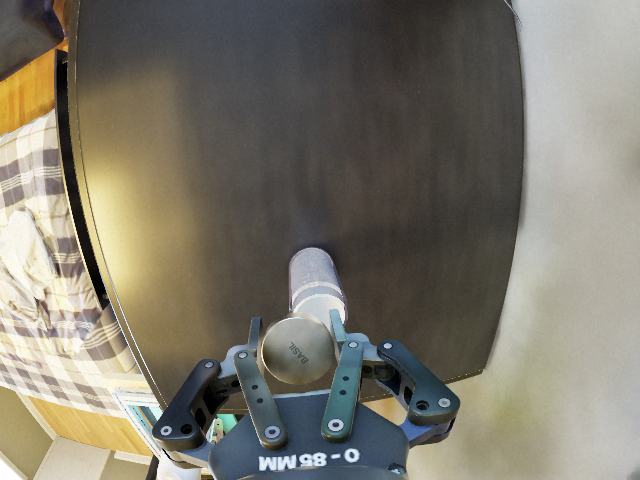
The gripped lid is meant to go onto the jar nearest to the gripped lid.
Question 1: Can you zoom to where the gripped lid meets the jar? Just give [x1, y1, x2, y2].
[230, 240, 390, 400]
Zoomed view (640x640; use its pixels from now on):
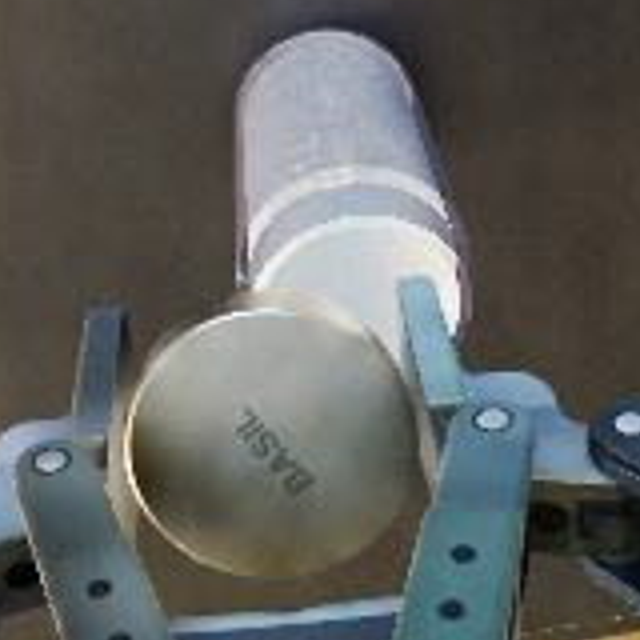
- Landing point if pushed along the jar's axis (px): (263, 299)
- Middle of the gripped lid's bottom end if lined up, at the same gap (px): (376, 394)
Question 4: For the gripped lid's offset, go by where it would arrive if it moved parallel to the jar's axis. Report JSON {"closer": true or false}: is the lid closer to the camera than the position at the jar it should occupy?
{"closer": false}
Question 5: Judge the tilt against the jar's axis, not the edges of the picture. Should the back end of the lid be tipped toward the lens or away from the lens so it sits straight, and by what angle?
Away from the lens, 20°
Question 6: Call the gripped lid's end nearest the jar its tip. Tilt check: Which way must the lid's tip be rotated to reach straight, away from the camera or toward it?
The tip must be rotated 20° toward the camera.
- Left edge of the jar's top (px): (240, 288)
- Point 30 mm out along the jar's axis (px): (372, 372)
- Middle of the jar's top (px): (355, 275)
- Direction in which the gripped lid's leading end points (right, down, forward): [-0.07, 0.01, 1.00]
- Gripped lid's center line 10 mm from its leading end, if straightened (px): (272, 461)
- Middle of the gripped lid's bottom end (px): (270, 421)
